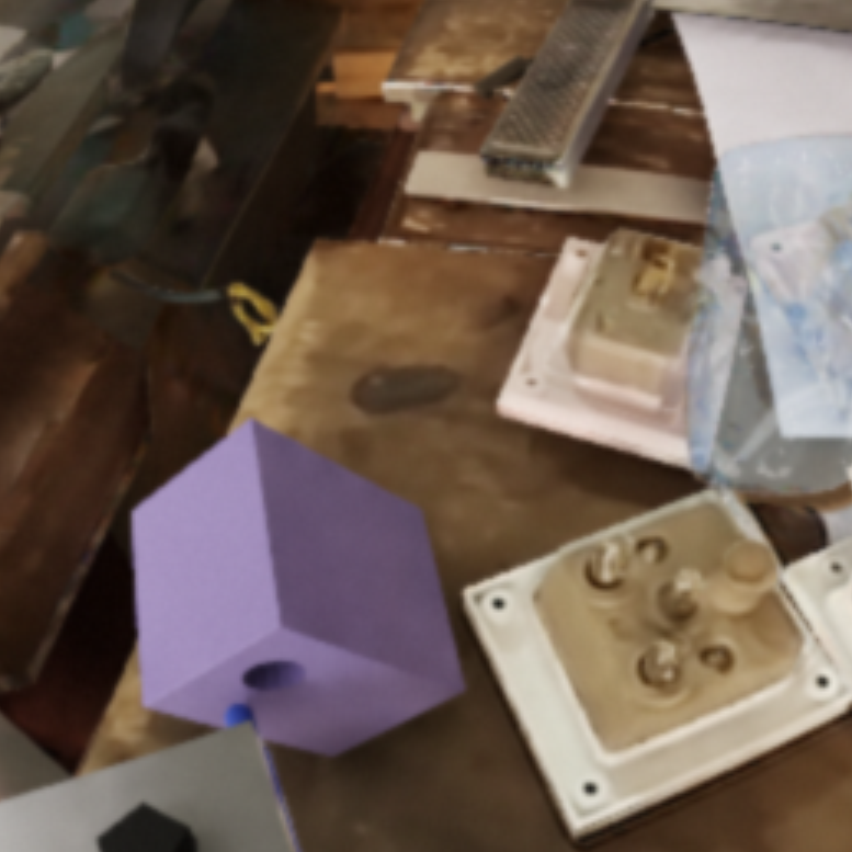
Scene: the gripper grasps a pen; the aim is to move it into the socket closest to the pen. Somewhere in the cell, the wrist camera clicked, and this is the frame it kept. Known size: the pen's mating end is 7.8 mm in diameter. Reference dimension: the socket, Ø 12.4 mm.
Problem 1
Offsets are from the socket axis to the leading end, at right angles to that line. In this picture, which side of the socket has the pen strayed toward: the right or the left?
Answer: It has strayed toward the left.
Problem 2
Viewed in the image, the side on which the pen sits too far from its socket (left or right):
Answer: Left
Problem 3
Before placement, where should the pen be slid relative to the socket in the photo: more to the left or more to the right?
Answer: It should be slid more to the right.
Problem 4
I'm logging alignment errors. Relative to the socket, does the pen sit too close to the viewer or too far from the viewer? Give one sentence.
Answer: It sits too far from the viewer.
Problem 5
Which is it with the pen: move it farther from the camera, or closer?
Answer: Move it closer to the camera, 10 mm.
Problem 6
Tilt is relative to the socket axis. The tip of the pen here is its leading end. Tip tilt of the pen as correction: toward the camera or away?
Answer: As correction, the tip should be tilted 12° toward the camera.
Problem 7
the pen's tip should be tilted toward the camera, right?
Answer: yes
